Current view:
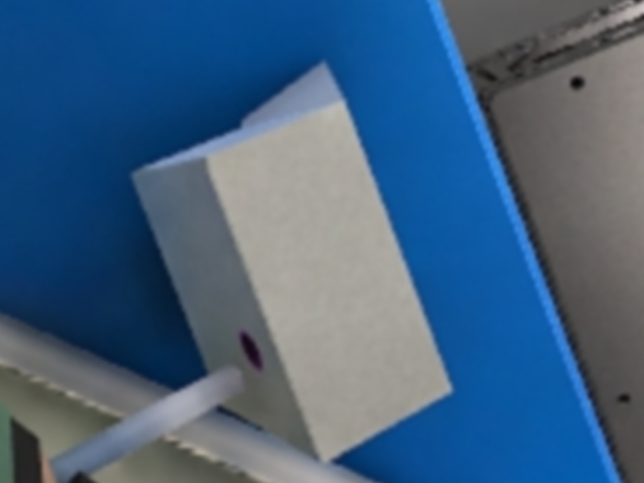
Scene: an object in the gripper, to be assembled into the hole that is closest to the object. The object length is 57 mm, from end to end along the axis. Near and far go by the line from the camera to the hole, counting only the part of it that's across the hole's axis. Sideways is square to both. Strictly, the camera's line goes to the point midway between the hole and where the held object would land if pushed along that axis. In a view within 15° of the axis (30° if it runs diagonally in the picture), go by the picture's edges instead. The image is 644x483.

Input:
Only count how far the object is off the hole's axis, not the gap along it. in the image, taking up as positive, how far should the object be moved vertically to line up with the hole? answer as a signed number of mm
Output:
+3 mm
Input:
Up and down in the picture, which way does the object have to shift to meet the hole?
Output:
Up
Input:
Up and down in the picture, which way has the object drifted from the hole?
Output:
Down
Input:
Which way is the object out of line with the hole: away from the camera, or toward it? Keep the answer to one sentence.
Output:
It is out of line away from the camera.
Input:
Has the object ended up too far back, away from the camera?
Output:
Yes
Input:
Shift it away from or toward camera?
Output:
Toward
